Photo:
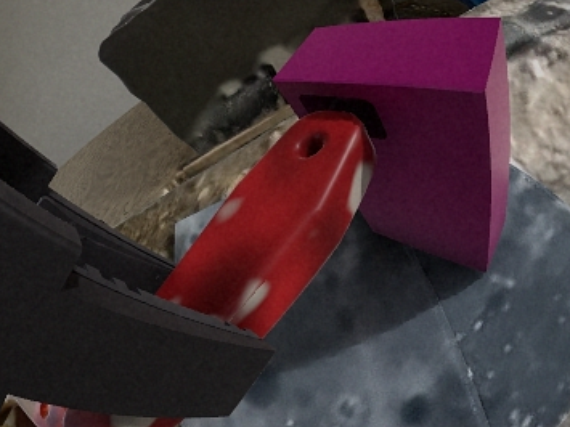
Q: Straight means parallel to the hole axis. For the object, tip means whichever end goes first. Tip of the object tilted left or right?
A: Right
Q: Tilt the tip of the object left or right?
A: Left
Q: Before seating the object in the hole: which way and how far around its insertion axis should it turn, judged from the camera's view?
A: clockwise 3°
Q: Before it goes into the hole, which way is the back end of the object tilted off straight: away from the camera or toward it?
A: The back end is tilted 3° toward the camera.
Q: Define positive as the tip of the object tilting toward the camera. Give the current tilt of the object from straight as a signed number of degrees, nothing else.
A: -3
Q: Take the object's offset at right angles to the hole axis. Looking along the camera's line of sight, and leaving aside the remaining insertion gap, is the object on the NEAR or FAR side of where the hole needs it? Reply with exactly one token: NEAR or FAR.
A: NEAR
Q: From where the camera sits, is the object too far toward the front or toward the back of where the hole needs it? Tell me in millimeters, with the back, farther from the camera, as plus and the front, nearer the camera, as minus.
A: -1.3 mm
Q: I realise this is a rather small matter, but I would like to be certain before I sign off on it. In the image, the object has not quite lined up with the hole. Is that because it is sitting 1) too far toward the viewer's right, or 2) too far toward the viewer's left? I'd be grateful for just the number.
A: 1
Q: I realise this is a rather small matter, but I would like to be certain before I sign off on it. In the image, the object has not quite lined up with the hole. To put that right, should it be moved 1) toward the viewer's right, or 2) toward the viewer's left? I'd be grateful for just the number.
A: 2
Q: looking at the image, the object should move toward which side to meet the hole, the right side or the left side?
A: the left side
